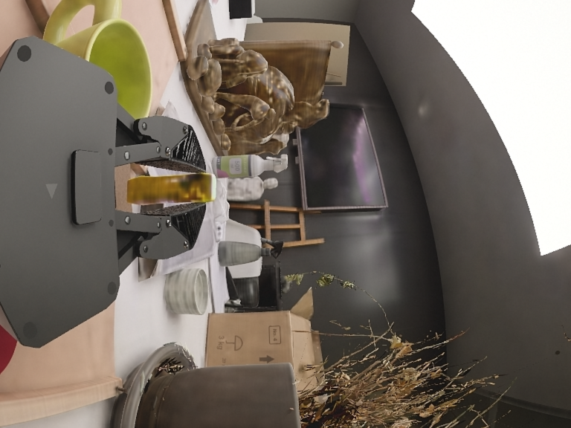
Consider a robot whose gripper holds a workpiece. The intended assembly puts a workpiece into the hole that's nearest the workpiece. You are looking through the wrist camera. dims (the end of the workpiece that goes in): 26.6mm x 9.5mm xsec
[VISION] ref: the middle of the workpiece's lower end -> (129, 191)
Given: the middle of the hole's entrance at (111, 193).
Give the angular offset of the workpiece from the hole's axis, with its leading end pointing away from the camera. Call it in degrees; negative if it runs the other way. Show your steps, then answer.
If it were straight, the workpiece would be seen about 57° from end-on
It's seen about 46° from end-on
Its rear end leans 57 - 46 = 11° nearer to the camera, so its leading end points further from the camera
Final answer: 11

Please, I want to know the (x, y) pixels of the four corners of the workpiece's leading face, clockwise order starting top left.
(126, 179), (132, 180), (131, 203), (125, 203)

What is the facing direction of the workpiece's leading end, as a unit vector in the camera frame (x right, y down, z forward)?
[-0.99, 0.00, 0.14]

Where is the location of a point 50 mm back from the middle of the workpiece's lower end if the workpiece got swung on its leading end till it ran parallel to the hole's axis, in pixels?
(174, 187)

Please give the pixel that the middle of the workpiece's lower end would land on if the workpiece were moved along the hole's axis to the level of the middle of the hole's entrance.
(112, 192)

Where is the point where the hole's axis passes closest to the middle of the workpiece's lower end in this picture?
(128, 192)
